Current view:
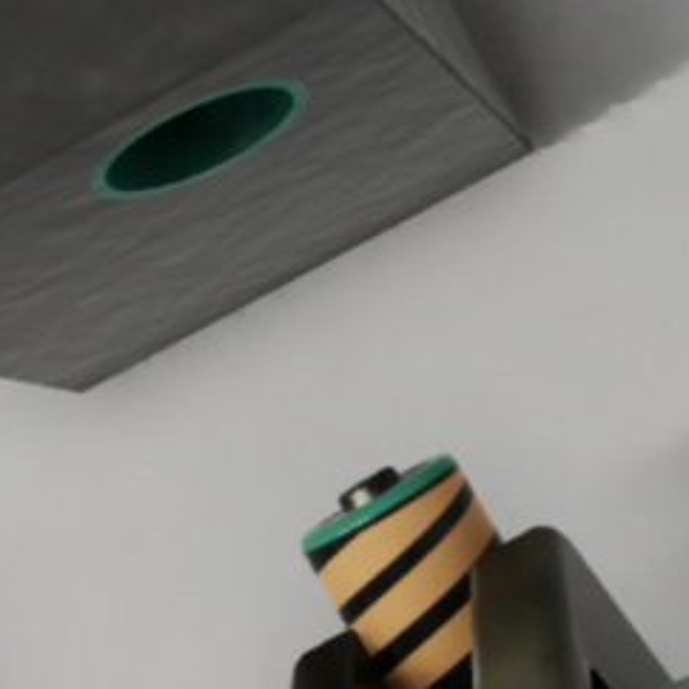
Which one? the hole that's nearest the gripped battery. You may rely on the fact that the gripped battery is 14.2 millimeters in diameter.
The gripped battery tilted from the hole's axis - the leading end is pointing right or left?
Left
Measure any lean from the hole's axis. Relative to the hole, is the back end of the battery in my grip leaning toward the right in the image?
Yes
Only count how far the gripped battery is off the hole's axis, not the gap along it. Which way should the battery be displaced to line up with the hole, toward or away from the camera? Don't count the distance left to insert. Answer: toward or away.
away
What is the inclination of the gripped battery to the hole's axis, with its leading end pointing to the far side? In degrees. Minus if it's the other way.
-11.7
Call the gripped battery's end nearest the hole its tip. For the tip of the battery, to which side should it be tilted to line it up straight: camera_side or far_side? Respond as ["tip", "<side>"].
["tip", "far_side"]
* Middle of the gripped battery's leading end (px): [364, 480]
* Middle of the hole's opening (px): [200, 140]
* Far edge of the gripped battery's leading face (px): [360, 477]
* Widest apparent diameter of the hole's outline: 206 px
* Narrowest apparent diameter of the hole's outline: 63 px
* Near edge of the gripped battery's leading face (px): [368, 484]
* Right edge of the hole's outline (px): [293, 96]
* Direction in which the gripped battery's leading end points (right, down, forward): [-0.51, -0.86, 0.08]
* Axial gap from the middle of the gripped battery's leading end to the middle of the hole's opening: 33.0 mm
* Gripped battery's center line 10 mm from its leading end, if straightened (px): [418, 596]
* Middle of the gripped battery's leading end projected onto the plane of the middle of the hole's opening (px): [196, 123]
